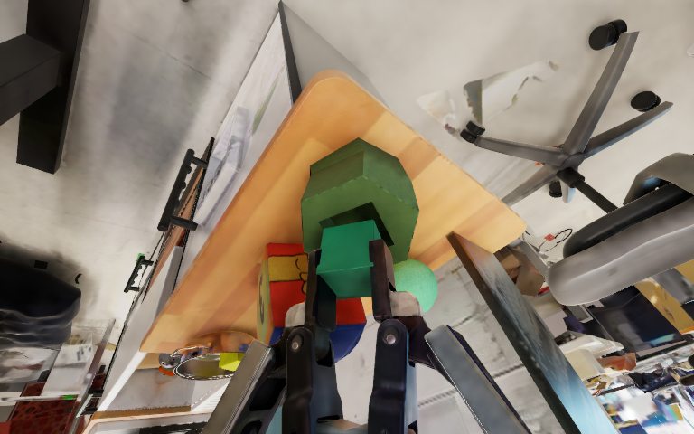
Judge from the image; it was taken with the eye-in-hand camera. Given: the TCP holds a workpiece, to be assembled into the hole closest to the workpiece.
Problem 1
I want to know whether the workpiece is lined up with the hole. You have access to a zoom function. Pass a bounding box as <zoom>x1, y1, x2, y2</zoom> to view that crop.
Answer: <zoom>300, 180, 430, 310</zoom>
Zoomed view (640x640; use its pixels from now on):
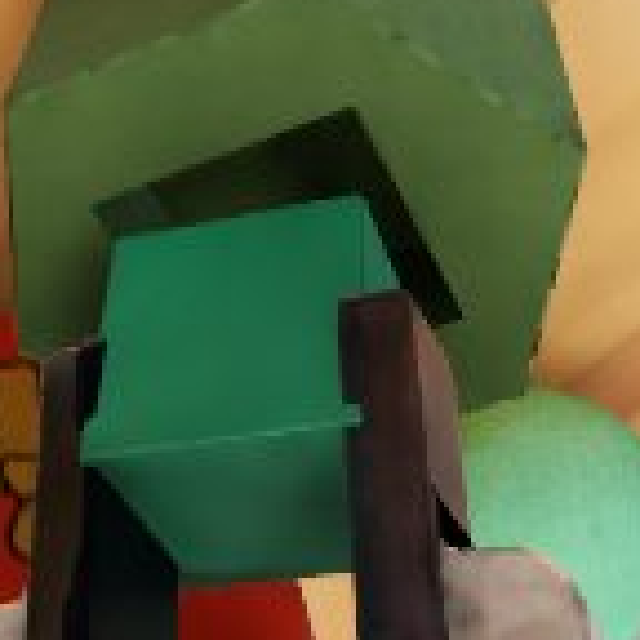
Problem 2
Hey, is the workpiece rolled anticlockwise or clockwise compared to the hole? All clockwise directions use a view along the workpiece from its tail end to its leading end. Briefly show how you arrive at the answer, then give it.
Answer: Across its leading end, its midline runs from (162, 312) to (396, 273)
Matched to the hole, that would run from (169, 322) to (390, 262)
So it's rolled about 8° clockwise
Answer: Clockwise
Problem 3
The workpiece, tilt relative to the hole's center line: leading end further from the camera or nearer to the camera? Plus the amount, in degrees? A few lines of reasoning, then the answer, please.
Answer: Leading end at (275, 293)
20 mm back along its center line: (267, 439)
If it were straight, that would be at (268, 416)
The difference has a component of 25.5 px further from the camera
At about 6.54 px/mm, that's 25.5 / 6.54 = 3.9 mm
Its tail end leans asin(3.9 / 20) = 11° that way, so its leading end points nearer to the camera
Answer: Nearer, 11 deg
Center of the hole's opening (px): (280, 263)
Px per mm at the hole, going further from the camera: 6.3
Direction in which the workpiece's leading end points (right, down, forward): [0.07, -0.73, 0.68]
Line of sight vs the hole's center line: 39 deg
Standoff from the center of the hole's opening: 6.4 mm
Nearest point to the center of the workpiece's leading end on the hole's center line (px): (278, 297)
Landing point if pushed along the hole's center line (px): (278, 259)
